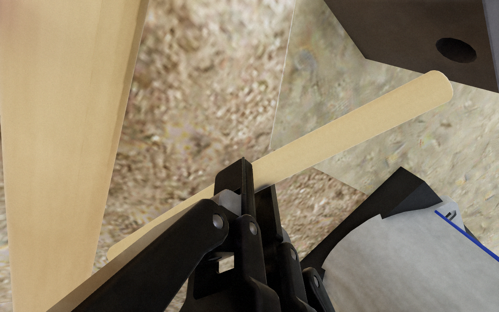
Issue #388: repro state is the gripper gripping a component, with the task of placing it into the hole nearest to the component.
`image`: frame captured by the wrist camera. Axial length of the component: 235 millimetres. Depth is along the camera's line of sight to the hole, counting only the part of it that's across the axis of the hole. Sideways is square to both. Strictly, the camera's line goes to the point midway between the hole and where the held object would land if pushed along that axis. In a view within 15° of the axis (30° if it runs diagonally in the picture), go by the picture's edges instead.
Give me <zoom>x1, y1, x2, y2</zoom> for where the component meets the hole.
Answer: <zoom>269, 0, 499, 230</zoom>
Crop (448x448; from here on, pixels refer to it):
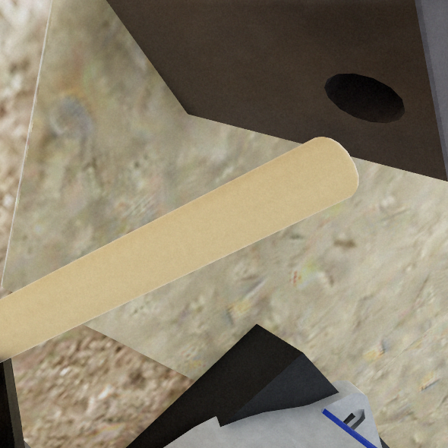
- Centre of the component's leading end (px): (340, 163)
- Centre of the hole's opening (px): (362, 99)
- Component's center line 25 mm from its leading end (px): (214, 228)
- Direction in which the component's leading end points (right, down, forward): [0.79, -0.46, -0.41]
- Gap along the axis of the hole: 13.5 mm
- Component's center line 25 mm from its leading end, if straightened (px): (248, 261)
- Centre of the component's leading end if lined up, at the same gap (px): (311, 155)
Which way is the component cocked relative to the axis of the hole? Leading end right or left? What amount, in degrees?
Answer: 22.8° right
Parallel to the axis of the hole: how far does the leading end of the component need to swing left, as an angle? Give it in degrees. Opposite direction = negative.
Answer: +22.8
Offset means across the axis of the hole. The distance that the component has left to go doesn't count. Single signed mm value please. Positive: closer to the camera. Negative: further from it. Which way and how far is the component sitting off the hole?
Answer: 3.3
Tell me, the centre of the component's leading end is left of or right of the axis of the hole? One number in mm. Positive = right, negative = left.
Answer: +5.2
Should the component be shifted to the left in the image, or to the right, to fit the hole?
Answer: It should be shifted to the left.
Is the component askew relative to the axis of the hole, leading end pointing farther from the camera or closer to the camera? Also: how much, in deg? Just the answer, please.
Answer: 2.2° closer
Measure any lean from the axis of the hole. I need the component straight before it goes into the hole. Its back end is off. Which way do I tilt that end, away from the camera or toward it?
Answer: Toward the camera.
